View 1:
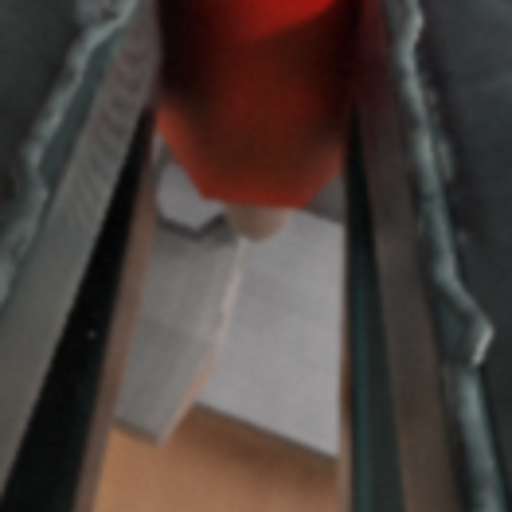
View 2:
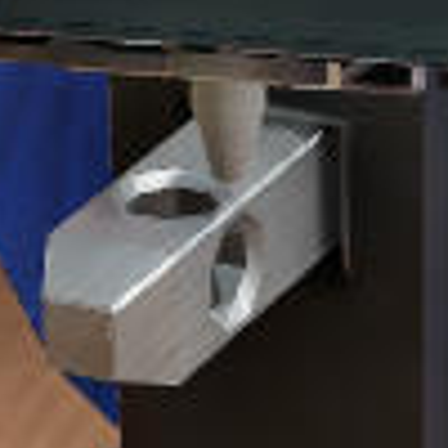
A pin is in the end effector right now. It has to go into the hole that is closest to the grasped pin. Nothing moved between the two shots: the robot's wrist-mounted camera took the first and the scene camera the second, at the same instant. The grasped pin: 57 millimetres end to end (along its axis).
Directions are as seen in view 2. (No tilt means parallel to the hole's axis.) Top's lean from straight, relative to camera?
5° away from the camera.

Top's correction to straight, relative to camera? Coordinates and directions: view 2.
5° toward the camera.

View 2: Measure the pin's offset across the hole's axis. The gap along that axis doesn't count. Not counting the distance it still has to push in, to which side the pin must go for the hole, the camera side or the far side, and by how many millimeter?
To the far side, 5.3 mm.

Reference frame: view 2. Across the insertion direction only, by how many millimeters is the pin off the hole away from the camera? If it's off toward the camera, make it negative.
-5.3 mm

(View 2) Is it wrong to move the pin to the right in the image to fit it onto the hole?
Yes

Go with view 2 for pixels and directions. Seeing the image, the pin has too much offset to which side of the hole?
The right
